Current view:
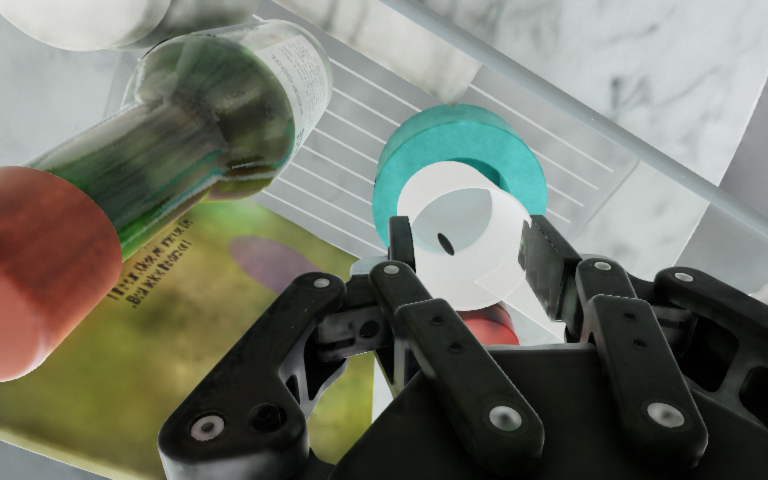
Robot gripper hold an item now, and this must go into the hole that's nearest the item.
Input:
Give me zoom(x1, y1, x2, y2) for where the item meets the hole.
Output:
zoom(360, 90, 590, 320)
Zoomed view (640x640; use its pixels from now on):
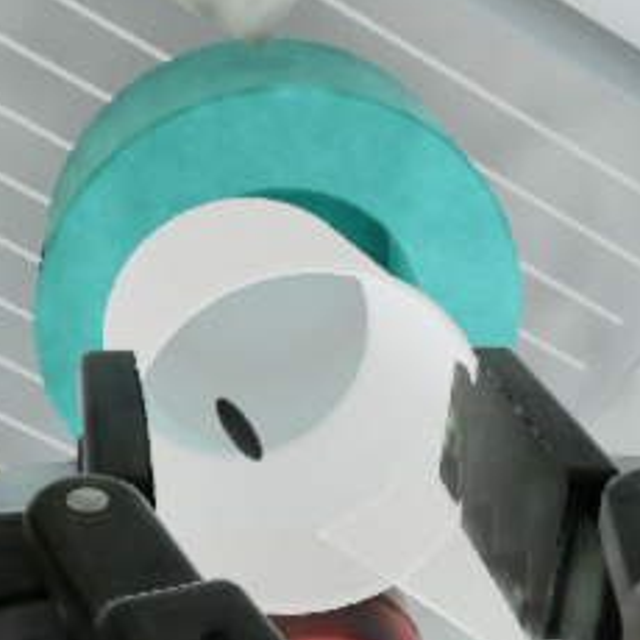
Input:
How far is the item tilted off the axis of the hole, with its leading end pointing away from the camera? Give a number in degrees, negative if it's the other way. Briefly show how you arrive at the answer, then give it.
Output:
If it were straight, the item would be seen about 25° from end-on
It's seen about 19° from end-on
Its tail end leans 25 - 19 = 6° closer to the camera, so its leading end points farther from the camera
So: 6
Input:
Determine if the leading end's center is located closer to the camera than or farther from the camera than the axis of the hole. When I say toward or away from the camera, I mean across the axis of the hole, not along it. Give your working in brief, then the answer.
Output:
Leading end at [238, 333], hole at [274, 328]
Gap along the axis ≈ 3.3 mm
Pushed straight in, it lands at [236, 325]
Its miss has a component of 11.3 px closer to the camera
Scale that way ≈ 5.58 px/mm
Offset = 11.3 / 5.58 = 2.0 mm
So: Closer
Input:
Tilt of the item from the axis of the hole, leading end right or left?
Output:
Left
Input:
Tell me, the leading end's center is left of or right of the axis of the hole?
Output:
Left
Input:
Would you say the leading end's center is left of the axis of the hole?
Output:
Yes
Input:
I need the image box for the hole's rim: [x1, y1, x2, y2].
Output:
[129, 188, 421, 454]
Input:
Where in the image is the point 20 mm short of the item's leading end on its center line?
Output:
[260, 373]
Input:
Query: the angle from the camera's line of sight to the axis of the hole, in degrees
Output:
25
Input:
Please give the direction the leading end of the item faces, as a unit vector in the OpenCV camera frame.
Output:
[-0.03, -0.35, 0.94]
